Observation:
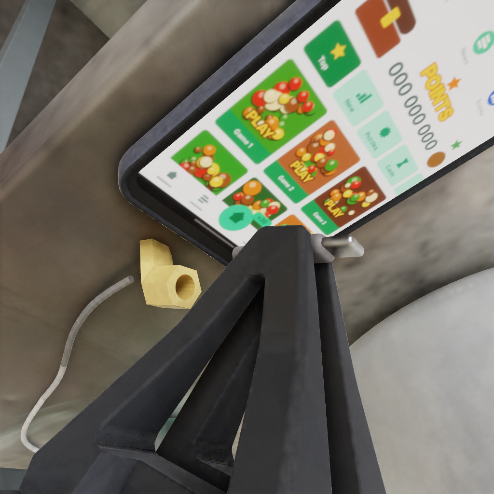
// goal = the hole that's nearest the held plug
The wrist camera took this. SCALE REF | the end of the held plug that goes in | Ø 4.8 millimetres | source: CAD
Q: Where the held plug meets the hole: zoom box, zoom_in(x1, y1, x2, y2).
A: zoom_in(150, 190, 270, 310)
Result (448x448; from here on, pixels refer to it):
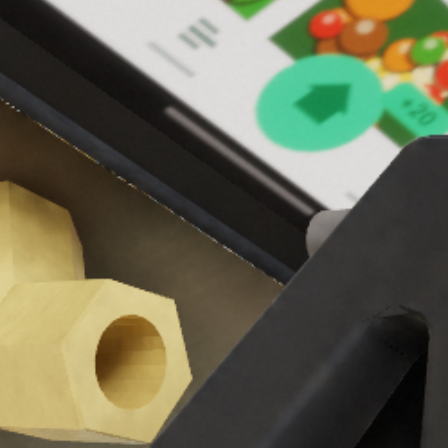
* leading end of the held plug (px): (326, 241)
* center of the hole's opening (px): (131, 362)
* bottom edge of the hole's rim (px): (133, 410)
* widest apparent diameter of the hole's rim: 95 px
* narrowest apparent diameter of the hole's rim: 71 px
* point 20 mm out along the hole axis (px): (297, 361)
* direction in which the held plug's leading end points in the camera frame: [-0.77, 0.07, 0.63]
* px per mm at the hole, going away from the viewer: 8.5
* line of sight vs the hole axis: 41.5 degrees
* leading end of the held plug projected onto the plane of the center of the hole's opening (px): (106, 257)

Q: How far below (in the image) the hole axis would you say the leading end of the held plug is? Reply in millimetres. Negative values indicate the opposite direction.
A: -9.4

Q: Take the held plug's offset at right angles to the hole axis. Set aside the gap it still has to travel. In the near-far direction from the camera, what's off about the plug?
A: It's too near the camera.

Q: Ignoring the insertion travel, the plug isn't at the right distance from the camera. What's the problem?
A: It's too close to the camera.

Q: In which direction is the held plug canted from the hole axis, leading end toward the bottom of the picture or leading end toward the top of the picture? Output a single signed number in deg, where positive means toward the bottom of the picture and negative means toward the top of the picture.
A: 0.1
